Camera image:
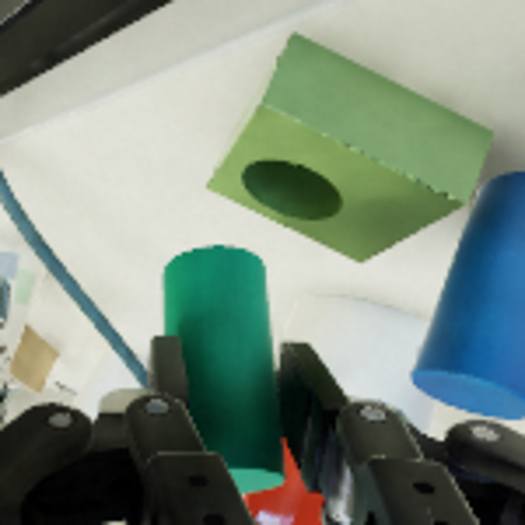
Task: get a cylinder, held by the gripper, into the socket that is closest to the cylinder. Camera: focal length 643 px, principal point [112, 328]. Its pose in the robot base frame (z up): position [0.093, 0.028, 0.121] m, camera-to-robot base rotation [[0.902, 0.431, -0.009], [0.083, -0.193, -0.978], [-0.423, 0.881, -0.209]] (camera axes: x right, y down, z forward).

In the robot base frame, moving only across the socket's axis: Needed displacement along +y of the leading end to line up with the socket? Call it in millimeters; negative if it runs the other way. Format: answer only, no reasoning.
+2.9
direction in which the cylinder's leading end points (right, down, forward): [0.02, -0.90, 0.43]
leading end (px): [213, 272]

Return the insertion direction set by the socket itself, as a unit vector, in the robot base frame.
[0.00, 0.00, -1.00]
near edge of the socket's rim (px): [303, 165]

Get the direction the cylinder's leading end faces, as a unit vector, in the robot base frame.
[-0.38, -0.25, -0.89]

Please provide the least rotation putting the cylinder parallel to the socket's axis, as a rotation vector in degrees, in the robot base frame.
[15, -22, 0]
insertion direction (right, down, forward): [0.42, -0.88, 0.21]
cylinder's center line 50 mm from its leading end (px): [222, 440]
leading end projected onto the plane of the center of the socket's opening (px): [254, 180]

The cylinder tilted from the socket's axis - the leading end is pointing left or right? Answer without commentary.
left

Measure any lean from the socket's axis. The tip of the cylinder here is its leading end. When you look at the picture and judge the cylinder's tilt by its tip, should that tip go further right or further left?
The tip should go further right.
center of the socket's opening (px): [290, 191]
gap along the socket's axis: 32.0 mm

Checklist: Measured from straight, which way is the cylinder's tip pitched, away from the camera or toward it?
The tip is pitched 12.4° away from the camera.
